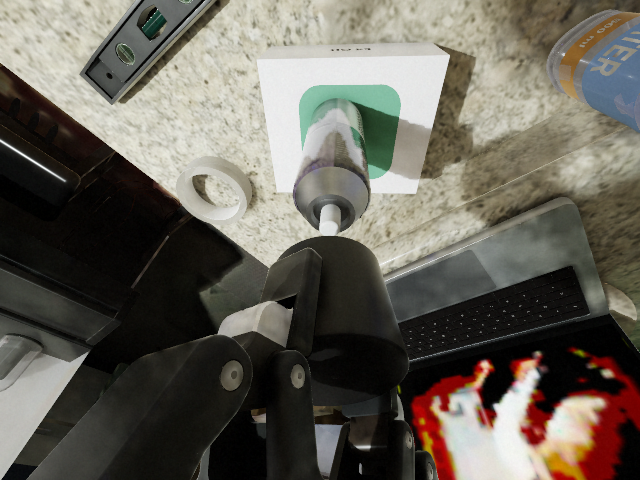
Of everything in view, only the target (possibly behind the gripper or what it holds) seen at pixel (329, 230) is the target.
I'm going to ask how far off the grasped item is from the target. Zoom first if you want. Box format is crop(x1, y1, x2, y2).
crop(230, 180, 440, 390)
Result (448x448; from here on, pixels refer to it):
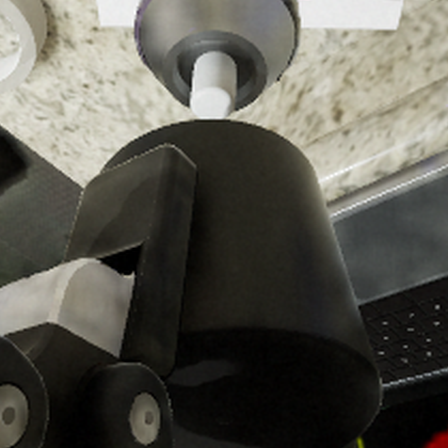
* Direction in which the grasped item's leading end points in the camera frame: [-0.05, -0.62, 0.78]
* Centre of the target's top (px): (212, 107)
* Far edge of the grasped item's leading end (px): (202, 280)
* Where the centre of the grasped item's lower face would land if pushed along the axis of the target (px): (211, 107)
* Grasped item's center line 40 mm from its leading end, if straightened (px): (194, 388)

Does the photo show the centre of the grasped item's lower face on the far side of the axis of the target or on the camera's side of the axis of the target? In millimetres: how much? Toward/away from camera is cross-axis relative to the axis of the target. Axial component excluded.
0 mm

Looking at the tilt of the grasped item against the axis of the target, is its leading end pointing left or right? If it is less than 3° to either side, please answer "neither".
Left

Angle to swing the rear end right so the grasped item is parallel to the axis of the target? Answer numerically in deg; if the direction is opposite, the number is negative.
-6

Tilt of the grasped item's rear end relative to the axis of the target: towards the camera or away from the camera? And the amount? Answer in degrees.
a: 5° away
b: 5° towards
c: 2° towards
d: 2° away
b
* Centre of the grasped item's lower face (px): (205, 208)
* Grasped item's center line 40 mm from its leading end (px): (221, 379)
